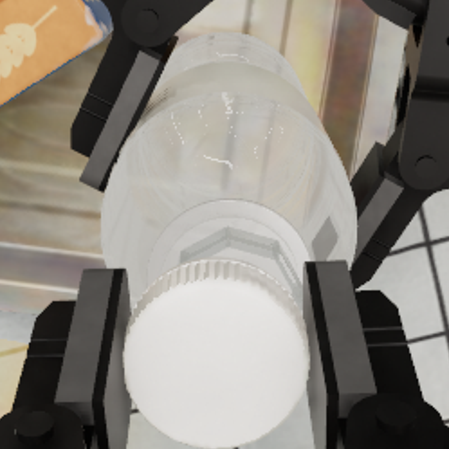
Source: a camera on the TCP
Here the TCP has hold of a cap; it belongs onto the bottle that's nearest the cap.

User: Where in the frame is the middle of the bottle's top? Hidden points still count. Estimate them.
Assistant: (235, 305)
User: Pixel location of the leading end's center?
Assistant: (216, 339)
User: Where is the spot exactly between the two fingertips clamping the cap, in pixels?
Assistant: (216, 333)
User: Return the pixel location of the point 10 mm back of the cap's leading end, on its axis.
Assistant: (215, 363)
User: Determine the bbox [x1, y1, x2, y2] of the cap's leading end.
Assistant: [128, 255, 304, 419]
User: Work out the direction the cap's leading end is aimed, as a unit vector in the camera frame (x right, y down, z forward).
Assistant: [0.03, -0.34, 0.94]
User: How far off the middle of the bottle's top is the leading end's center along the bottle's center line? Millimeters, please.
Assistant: 10 mm
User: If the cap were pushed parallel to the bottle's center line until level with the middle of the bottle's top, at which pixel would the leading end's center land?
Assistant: (216, 318)
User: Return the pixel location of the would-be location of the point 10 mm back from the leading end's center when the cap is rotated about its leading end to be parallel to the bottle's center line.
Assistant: (216, 362)
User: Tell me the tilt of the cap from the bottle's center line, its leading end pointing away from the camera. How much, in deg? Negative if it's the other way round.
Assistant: -1
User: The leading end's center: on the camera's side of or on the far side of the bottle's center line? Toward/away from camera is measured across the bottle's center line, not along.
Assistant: far side
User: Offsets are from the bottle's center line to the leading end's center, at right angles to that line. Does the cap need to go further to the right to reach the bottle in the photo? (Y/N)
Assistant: Y
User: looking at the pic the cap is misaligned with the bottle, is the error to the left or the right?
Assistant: to the left
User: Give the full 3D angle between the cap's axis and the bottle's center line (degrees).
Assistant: 1
